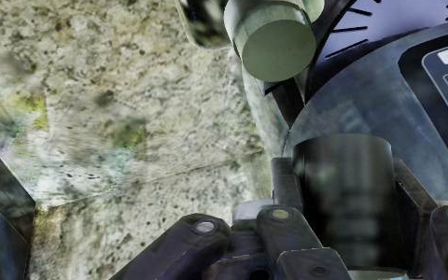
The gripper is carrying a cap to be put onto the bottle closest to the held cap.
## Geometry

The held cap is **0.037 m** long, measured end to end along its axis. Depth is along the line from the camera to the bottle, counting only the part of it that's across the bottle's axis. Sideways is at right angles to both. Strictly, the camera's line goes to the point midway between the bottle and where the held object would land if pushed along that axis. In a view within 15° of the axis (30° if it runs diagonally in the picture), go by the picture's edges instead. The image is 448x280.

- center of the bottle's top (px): (279, 52)
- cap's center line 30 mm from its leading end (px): (348, 249)
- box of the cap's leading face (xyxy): [291, 133, 390, 165]
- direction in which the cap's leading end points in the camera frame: [0.02, -0.90, 0.43]
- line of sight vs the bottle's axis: 39°
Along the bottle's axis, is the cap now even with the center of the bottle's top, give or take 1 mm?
no
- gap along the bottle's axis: 40 mm
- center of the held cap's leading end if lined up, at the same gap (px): (311, 129)
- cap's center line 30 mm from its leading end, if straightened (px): (376, 231)
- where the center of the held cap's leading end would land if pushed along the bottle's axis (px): (304, 73)
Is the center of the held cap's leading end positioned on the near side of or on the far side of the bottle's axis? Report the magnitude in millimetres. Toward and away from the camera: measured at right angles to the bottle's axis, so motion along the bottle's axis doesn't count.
far side, 14 mm
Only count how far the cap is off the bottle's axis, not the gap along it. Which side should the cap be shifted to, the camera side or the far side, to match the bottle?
The camera side, 14 mm.
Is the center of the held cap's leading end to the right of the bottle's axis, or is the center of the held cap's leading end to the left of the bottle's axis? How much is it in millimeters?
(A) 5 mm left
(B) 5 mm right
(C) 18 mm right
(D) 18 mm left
B
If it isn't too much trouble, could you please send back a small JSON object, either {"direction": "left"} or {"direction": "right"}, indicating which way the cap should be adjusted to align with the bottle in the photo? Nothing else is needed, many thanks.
{"direction": "left"}
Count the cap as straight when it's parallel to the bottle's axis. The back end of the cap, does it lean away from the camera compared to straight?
Yes
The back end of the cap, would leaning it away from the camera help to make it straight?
No
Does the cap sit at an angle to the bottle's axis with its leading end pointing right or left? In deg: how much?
right, 18°
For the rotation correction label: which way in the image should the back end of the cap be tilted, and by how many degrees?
Right, 18°
